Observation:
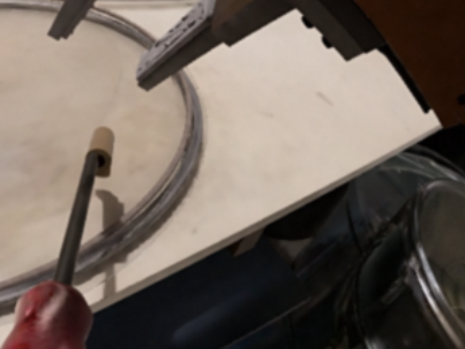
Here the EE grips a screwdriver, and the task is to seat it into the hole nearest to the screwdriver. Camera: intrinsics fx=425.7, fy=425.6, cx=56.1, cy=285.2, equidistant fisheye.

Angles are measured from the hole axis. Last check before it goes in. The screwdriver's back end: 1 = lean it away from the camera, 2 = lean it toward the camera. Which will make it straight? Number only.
2

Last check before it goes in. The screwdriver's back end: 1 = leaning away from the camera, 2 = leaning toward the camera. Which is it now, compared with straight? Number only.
1

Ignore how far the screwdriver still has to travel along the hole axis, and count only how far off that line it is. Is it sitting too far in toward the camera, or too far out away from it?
Too far in toward the camera

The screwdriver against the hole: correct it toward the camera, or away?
away
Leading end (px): (93, 152)
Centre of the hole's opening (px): (98, 160)
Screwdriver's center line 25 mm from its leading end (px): (87, 179)
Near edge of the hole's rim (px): (99, 154)
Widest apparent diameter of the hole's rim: 15 px
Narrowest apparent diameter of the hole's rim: 13 px
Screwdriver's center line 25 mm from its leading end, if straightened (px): (88, 172)
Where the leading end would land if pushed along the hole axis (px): (93, 152)
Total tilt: 8.4°
